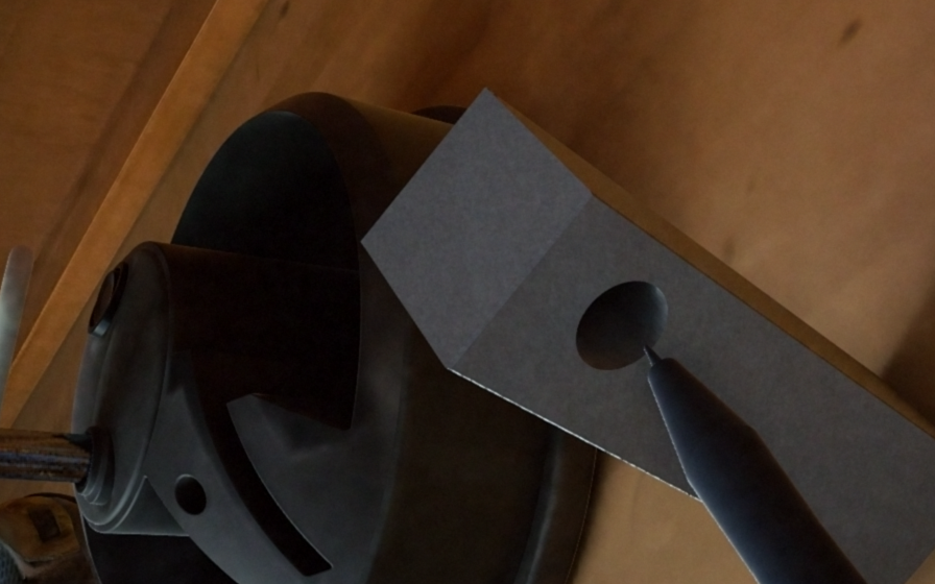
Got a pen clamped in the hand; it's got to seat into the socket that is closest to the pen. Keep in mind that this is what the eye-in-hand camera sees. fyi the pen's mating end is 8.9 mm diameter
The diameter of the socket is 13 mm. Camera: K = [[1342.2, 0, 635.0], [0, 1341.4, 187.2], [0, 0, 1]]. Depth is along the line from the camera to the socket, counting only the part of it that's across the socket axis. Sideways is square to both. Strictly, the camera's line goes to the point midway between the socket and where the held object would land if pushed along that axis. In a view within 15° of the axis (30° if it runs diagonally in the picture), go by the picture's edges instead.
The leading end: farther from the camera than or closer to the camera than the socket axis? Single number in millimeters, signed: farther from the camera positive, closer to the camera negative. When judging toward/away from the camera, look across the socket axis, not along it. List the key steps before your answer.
Leading end at (645, 345), socket at (622, 326)
Gap along the axis ≈ 10.5 mm
Pushed straight in, it lands at (604, 300)
Its miss has a component of 31.3 px closer to the camera
Scale that way ≈ 5.88 px/mm
Offset = 31.3 / 5.88 = 5.3 mm
Final answer: -5.3
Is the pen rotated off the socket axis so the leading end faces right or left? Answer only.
right
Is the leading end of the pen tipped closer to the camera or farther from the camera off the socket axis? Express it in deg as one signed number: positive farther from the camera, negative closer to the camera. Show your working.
If it were straight, the pen would be seen about 45° from end-on
It's seen about 46° from end-on
Its tail end leans 46 - 45 = 1° farther from the camera, so its leading end points closer to the camera
Final answer: -1
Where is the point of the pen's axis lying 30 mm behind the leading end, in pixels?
(769, 524)
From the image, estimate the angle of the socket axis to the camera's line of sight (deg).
44°
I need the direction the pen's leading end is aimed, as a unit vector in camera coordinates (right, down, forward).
[-0.41, -0.50, 0.76]
